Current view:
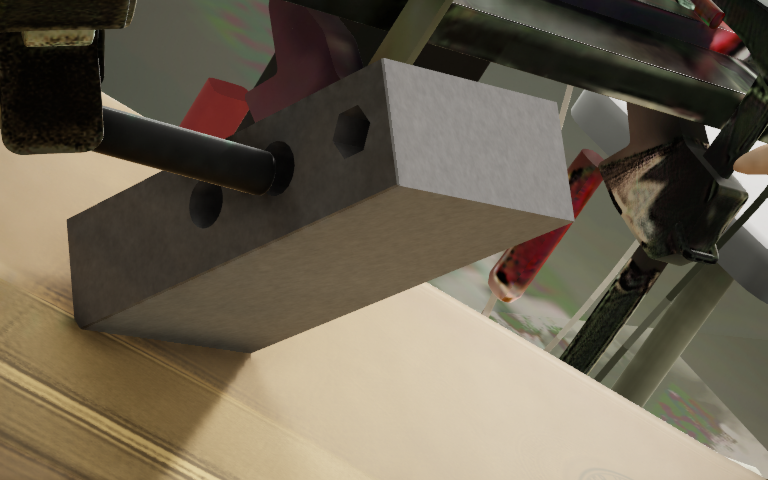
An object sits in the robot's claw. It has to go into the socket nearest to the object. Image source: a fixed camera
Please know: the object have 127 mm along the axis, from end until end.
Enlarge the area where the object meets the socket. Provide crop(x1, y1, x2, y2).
crop(130, 70, 350, 290)
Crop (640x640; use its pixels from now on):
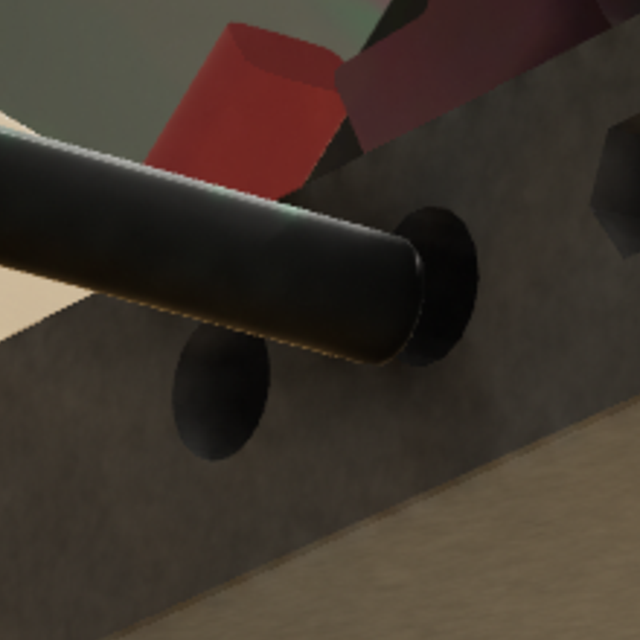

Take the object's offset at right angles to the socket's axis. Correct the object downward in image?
No

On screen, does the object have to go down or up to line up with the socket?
Up

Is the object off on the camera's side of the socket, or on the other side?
the other side

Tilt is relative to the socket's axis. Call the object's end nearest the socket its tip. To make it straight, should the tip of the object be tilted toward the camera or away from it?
The tip should be tilted 16° away from the camera.

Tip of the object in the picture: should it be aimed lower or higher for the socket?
higher

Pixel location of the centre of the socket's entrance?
[425, 286]

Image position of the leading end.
[402, 306]

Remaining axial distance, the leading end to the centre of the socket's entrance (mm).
1.1 mm

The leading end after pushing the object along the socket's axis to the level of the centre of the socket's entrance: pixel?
[413, 308]

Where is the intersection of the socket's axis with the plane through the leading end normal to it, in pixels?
[414, 284]

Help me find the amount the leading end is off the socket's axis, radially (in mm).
2.2 mm
